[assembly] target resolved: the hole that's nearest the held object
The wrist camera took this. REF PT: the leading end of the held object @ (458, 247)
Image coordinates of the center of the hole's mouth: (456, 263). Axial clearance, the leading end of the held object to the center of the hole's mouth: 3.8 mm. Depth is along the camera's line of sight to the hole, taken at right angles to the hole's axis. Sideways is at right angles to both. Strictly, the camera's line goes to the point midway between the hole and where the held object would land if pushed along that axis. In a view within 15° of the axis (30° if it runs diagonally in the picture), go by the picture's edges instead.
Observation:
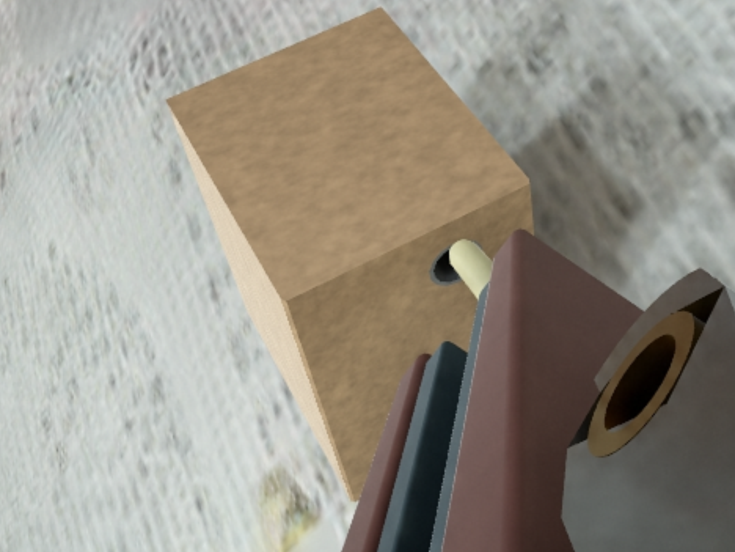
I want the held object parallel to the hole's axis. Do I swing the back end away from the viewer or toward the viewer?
Toward

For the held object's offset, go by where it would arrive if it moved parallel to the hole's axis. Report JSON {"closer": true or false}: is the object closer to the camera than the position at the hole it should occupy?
{"closer": true}

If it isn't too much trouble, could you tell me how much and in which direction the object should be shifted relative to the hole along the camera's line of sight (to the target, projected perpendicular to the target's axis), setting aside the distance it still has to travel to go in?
7 mm away from the camera

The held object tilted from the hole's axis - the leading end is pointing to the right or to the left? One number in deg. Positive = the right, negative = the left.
-3

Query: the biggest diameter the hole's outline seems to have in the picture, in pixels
51

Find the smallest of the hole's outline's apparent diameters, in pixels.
30

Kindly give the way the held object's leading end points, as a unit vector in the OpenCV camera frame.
[-0.53, -0.64, 0.55]

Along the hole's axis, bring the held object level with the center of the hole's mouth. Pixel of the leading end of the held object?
(441, 225)

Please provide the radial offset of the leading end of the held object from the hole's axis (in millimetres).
7
